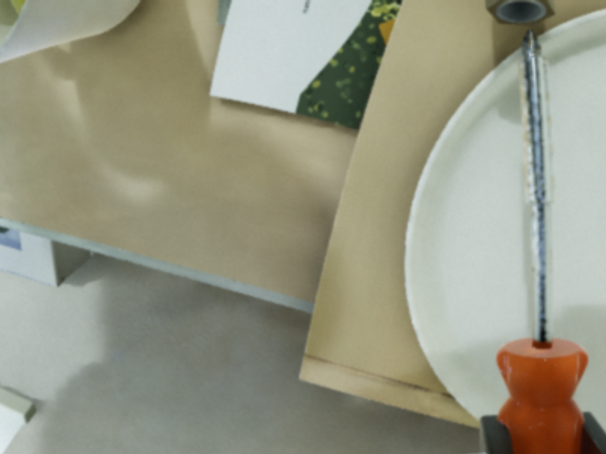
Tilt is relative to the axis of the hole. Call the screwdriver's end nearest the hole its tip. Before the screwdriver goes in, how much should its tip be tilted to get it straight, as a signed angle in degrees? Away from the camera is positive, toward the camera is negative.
+6°

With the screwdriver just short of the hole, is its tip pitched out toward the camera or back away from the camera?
Out toward the camera

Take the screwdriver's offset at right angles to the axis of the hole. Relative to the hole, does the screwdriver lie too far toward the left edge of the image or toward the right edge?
It lies too far toward the right edge.

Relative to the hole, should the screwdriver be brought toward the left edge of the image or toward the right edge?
It should be brought toward the left edge.

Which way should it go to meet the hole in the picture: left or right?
Left

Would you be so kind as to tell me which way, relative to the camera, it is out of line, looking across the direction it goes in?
Away from the camera
